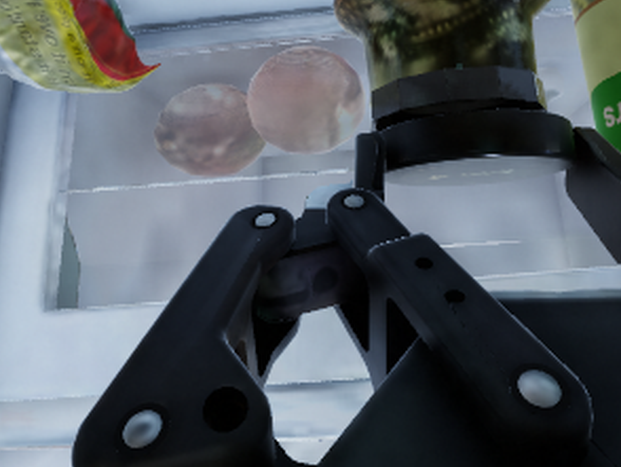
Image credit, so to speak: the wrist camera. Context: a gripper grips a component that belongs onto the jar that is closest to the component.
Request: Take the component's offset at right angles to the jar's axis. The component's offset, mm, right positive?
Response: 3.1 mm
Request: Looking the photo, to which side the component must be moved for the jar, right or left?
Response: Left
